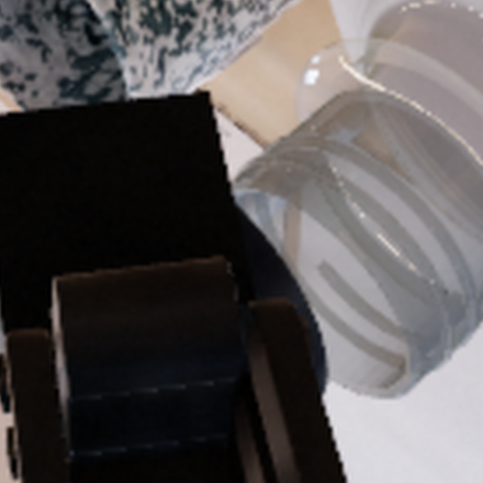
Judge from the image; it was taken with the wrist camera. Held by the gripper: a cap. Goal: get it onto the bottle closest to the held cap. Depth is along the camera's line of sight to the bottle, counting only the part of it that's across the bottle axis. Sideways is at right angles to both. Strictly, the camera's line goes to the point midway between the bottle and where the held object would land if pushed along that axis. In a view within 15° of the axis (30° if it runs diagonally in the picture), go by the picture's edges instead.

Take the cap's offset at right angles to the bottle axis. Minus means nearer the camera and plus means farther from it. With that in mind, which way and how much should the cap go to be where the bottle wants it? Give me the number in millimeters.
-3 mm
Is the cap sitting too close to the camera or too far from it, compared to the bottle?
Too far
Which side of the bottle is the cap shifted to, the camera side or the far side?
The far side, 3 mm.
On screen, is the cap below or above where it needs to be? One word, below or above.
above
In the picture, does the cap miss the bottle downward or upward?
It misses upward in the picture.
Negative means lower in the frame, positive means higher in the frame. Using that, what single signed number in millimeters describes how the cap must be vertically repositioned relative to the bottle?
-8 mm
